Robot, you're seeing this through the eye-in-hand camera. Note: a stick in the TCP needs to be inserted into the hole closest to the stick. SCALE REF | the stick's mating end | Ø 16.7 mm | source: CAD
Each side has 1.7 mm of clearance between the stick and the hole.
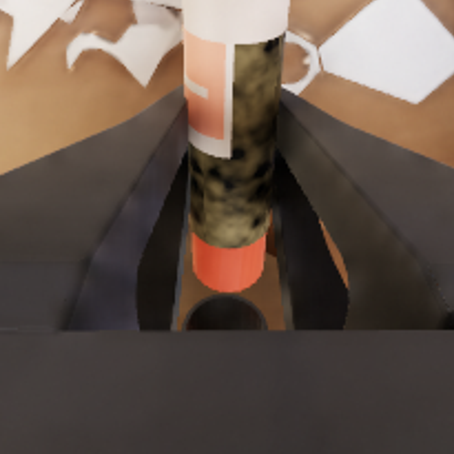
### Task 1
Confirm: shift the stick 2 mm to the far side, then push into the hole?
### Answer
Not yet. That move goes the wrong way. Shift the stick 2 mm to the near side. Then guide it straight in.

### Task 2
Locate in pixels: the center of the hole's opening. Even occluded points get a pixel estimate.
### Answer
[224, 331]

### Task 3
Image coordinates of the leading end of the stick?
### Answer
[228, 264]

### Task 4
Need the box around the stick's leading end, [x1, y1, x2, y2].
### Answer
[192, 237, 263, 294]

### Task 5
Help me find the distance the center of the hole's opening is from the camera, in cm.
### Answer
14.2 cm

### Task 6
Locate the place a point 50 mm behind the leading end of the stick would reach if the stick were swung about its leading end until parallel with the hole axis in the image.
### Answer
[233, 82]

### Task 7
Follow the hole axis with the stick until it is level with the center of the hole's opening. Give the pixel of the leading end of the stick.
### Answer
[226, 323]

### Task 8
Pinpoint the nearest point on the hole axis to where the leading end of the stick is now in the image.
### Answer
[226, 272]
